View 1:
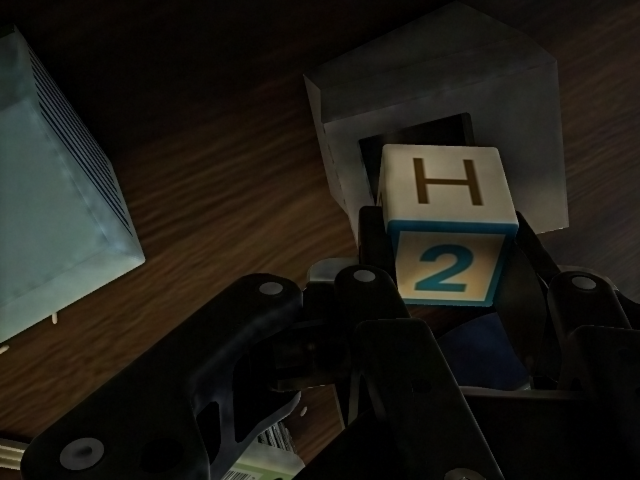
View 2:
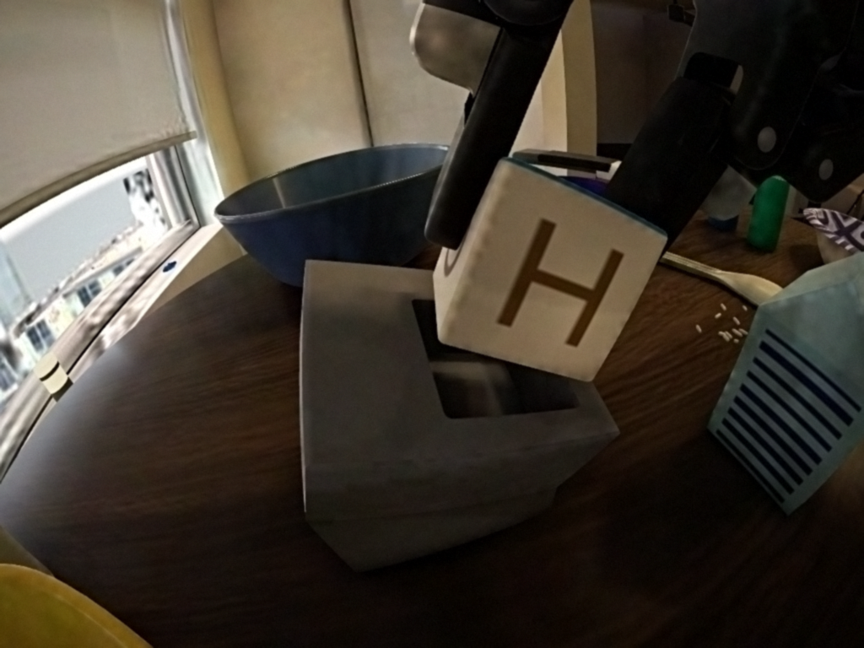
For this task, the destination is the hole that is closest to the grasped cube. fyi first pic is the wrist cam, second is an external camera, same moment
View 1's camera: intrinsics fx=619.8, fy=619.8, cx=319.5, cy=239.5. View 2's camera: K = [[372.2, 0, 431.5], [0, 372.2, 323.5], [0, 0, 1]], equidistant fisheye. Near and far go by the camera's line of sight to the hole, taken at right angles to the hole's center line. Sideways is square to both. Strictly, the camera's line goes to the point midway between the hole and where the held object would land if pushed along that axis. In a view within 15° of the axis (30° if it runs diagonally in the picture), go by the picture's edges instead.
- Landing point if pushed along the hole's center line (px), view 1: (427, 175)

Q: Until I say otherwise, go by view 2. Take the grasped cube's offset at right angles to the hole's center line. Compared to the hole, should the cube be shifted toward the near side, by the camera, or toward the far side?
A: Toward the far side, 1 mm.

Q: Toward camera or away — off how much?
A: 1 mm toward the camera.
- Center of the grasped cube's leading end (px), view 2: (504, 325)

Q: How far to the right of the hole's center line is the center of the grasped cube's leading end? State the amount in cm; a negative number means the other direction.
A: -0.1

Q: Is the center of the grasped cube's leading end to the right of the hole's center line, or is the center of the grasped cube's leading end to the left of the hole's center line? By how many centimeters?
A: 0.1 cm left

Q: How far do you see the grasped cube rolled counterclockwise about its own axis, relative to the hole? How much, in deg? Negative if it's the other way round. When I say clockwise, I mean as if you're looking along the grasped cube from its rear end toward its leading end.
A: -16

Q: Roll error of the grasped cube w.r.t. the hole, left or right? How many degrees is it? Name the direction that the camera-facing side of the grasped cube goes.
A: 16 degrees left
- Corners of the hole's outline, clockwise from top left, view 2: (410, 298), (526, 307), (582, 407), (445, 419)

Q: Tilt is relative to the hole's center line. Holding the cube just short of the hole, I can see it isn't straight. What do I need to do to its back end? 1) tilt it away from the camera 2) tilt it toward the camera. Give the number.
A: 2
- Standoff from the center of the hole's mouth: 0.8 cm
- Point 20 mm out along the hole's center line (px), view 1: (433, 209)
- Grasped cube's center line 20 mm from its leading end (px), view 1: (439, 238)
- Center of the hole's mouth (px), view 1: (422, 176)
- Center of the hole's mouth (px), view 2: (495, 352)
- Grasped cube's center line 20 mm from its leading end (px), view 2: (544, 235)
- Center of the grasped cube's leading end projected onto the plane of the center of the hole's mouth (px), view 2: (489, 352)
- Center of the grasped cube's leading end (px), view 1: (432, 187)
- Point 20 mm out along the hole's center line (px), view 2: (535, 280)
